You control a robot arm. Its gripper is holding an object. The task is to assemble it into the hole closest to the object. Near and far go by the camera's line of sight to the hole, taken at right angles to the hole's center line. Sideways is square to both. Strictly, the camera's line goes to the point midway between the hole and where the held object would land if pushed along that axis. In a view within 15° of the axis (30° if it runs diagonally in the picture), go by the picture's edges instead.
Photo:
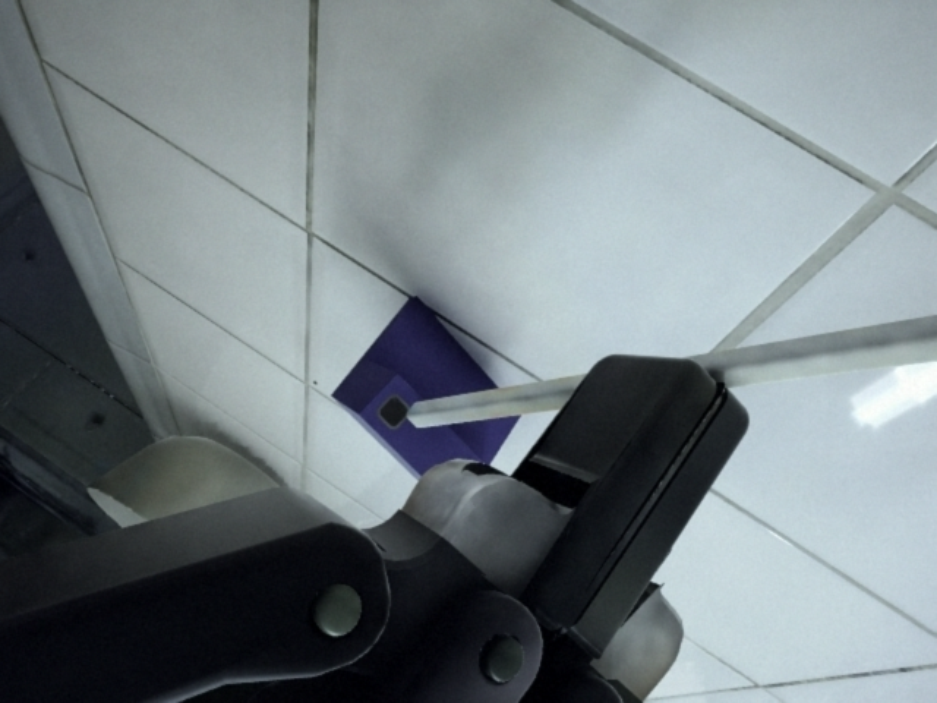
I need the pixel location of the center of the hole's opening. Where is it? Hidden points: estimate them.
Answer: (394, 411)

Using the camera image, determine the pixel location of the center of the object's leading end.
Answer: (418, 414)

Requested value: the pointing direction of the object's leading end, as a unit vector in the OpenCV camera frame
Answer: [-0.52, 0.14, 0.84]

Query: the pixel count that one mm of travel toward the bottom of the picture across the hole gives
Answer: 4.1

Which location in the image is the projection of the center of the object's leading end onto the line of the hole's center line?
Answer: (417, 425)

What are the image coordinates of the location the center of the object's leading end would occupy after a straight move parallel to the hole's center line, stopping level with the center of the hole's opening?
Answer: (394, 402)

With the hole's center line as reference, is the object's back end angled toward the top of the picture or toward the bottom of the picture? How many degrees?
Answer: Up, 16°

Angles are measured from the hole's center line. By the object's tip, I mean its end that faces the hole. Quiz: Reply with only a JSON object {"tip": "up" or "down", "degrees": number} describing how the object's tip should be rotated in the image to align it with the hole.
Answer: {"tip": "up", "degrees": 16}
